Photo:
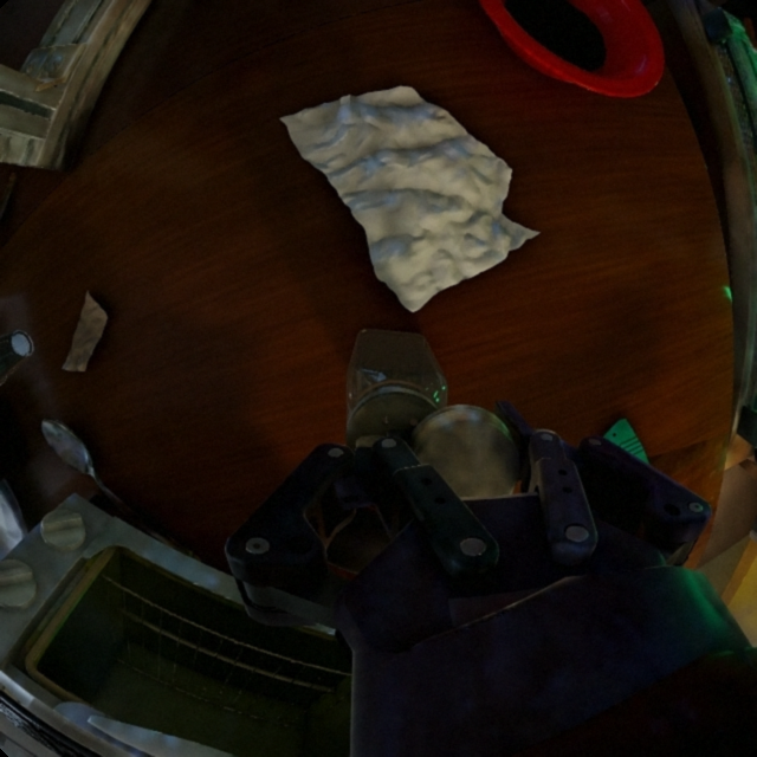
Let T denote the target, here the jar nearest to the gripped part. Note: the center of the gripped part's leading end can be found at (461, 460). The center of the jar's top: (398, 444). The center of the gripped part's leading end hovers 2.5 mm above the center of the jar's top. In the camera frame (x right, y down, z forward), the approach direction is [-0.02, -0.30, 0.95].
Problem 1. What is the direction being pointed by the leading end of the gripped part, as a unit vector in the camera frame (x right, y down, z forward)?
[0.00, -0.26, 0.96]

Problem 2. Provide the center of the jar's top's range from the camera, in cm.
14.2 cm

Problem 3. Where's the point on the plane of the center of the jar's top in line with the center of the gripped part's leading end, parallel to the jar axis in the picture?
(459, 457)

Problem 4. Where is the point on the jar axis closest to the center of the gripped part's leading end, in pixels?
(398, 447)

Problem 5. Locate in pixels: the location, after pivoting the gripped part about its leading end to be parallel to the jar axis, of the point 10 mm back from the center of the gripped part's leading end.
(466, 473)

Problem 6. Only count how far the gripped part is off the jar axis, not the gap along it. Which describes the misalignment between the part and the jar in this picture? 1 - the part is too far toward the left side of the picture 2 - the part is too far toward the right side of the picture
2

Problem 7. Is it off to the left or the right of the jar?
right

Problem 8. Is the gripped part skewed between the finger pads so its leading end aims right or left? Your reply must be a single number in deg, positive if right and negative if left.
0

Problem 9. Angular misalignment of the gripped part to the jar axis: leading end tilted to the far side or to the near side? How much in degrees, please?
2° to the far side

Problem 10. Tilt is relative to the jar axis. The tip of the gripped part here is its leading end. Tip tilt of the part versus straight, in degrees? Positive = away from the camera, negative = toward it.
+2°

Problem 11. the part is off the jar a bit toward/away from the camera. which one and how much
away, 13.9 mm
